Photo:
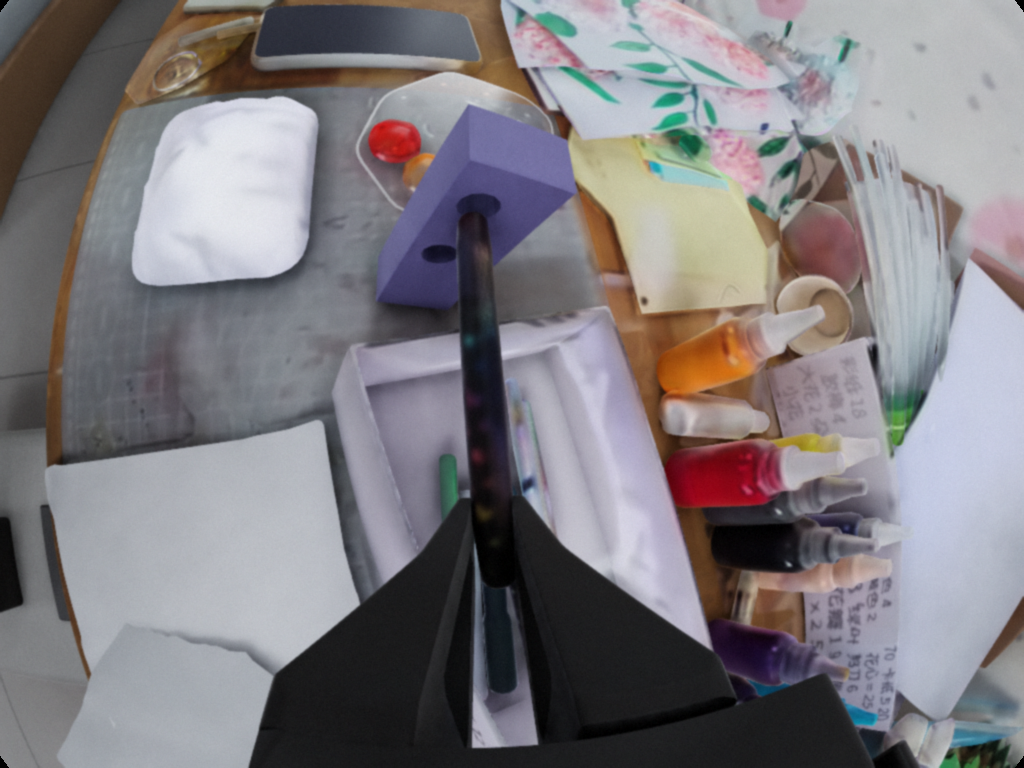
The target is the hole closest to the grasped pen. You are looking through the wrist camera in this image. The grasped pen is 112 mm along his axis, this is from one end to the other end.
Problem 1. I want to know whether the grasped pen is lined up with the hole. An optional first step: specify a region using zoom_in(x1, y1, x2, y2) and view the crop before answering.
zoom_in(390, 180, 580, 370)
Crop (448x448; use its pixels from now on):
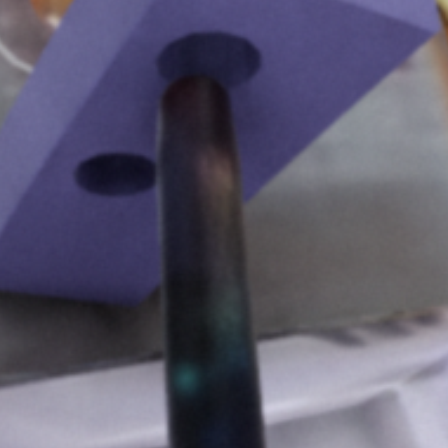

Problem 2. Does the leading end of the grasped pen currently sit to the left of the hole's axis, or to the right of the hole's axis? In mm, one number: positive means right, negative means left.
-2.1

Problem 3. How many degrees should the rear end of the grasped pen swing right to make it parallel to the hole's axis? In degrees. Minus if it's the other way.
-1.0

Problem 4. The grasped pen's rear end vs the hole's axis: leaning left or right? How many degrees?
Right, 1.0°

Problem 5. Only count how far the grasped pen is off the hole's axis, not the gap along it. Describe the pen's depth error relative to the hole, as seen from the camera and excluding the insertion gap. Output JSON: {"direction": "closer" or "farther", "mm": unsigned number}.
{"direction": "farther", "mm": 4.4}

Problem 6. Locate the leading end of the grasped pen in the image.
(193, 85)

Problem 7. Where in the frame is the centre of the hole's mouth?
(208, 63)

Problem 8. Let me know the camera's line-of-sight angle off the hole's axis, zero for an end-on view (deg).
53.9°

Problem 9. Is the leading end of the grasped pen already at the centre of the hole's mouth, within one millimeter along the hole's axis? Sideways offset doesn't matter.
Yes

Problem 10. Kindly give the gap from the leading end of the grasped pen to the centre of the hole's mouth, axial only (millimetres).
0.5 mm

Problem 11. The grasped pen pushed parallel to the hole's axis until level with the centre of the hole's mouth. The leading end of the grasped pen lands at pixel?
(193, 82)

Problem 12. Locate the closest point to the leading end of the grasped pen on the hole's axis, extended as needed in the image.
(209, 65)
